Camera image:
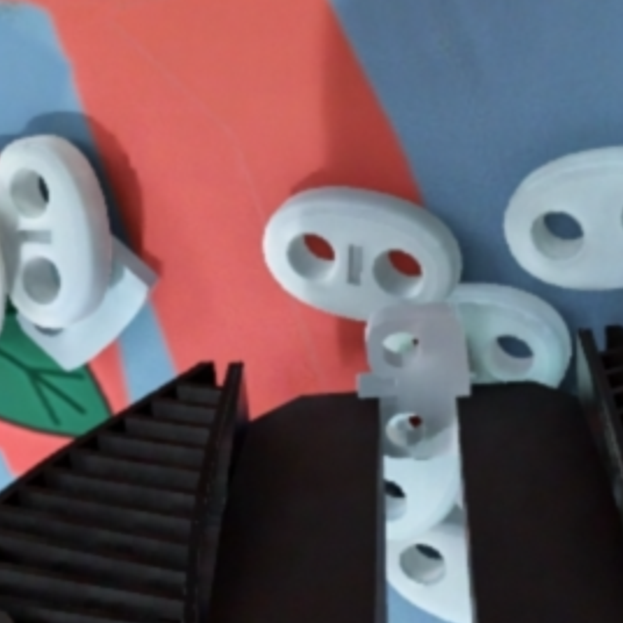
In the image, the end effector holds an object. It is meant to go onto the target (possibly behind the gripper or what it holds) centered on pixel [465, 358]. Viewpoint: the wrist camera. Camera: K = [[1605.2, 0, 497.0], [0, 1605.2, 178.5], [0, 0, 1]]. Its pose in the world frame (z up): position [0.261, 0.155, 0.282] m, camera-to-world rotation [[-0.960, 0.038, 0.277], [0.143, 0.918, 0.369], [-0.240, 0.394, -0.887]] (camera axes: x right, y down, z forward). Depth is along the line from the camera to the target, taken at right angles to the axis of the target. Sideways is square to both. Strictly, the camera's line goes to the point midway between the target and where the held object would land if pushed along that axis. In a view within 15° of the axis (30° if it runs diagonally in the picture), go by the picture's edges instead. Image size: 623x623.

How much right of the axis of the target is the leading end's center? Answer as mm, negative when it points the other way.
-4
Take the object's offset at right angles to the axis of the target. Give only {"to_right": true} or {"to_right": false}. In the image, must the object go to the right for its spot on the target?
{"to_right": true}
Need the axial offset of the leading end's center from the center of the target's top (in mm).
5 mm
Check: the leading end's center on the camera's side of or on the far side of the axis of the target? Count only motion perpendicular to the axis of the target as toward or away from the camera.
Far side
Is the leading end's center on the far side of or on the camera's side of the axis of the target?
Far side
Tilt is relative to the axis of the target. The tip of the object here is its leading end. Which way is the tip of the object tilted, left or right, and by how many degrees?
Left, 17 degrees
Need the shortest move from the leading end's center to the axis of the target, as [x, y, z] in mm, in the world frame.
[-4.8, 0.6, 0.0]
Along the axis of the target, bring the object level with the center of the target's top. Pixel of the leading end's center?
(424, 354)
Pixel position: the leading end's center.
(413, 374)
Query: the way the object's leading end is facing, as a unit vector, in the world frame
[0.31, -0.06, -0.95]
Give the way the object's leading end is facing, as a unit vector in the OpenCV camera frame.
[-0.07, -0.42, 0.91]
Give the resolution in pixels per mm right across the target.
8.9
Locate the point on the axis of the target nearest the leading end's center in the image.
(455, 379)
